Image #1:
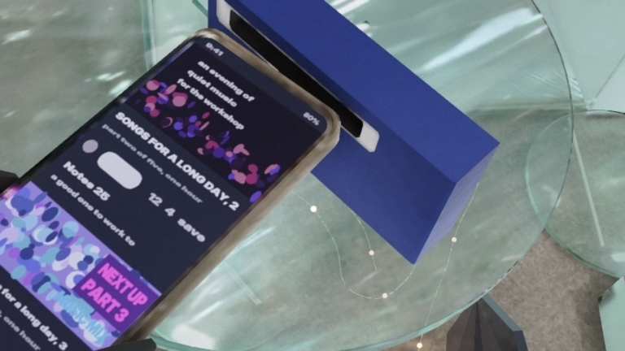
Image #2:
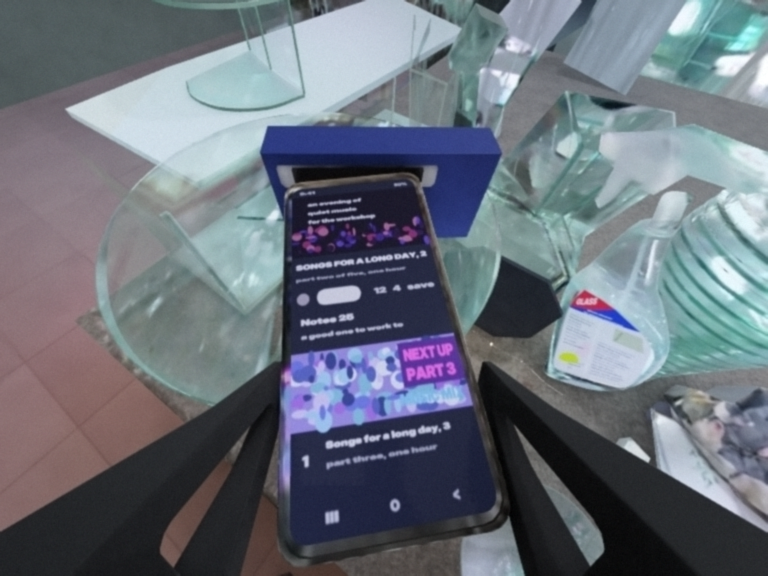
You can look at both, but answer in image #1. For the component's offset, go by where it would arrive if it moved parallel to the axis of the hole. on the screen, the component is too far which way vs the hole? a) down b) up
b
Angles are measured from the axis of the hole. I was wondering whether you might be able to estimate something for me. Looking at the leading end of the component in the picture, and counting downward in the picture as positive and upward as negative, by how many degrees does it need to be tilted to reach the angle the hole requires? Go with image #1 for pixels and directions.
+6.4°
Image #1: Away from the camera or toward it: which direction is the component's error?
Away from the camera.
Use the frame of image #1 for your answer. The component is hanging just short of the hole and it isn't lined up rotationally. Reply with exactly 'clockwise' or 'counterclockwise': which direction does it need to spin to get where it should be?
clockwise
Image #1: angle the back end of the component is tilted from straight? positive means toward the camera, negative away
-1.8°
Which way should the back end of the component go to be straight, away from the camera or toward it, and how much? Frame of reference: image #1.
Toward the camera, 1.8 degrees.
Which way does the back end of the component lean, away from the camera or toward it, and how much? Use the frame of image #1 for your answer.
Away from the camera, 1.8 degrees.
